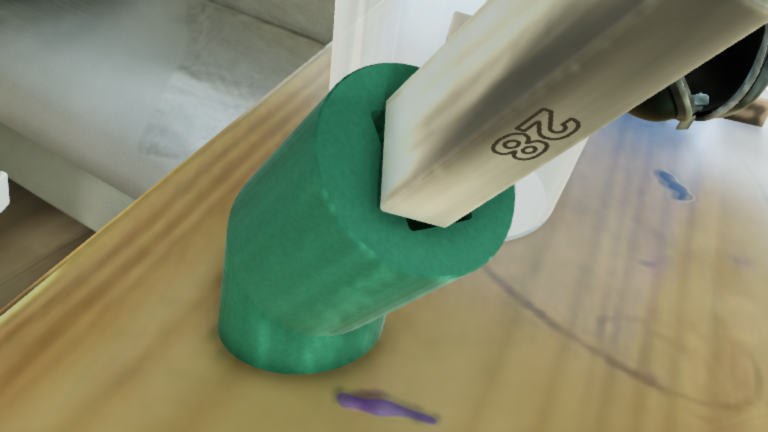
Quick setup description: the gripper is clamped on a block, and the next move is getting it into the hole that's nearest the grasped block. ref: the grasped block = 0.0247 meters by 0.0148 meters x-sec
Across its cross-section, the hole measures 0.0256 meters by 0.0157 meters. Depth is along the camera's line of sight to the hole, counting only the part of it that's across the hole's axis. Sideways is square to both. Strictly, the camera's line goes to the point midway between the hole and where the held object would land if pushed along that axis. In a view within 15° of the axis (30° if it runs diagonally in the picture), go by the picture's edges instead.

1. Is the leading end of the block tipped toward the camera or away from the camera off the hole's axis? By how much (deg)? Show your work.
Leading end at (414, 164)
50 mm back along its center line: (585, 26)
If it were straight, that would be at (588, 31)
The difference has a component of 0.2 px away from the camera
At about 4.23 px/mm, that's 0.2 / 4.23 = 0.0 mm
Its tail end leans asin(0.0 / 50) = 0° that way
Answer: 0 degrees

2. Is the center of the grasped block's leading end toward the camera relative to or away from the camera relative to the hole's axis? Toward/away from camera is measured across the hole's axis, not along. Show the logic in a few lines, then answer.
Leading end at (414, 164), hole at (422, 165)
Gap along the axis ≈ 1.4 mm
Pushed straight in, it lands at (411, 166)
Its miss has a component of 9.5 px toward the camera
Scale that way ≈ 3.9 px/mm
Offset = 9.5 / 3.9 = 2.4 mm
Answer: toward

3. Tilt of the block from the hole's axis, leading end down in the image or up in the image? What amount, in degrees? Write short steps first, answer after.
Leading end at (414, 164)
50 mm back along its center line: (585, 26)
If it were straight, that would be at (588, 31)
The difference has a component of 6.0 px up in the image
At about 6.87 px/mm, that's 6.0 / 6.87 = 0.9 mm
Its tail end leans asin(0.9 / 50) = 1° that way, so its leading end points down in the image
Answer: down, 1 degree

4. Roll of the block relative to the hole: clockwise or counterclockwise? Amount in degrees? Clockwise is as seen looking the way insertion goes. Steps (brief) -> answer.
Across its leading end, its midline runs from (381, 154) to (447, 173)
Matched to the hole, that would run from (383, 168) to (444, 159)
So it's rolled about 24° clockwise
Answer: clockwise, 24 degrees
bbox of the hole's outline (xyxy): [369, 104, 473, 232]
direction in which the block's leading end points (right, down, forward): [-0.46, 0.35, 0.81]
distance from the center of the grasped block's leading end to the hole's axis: 2.7 mm
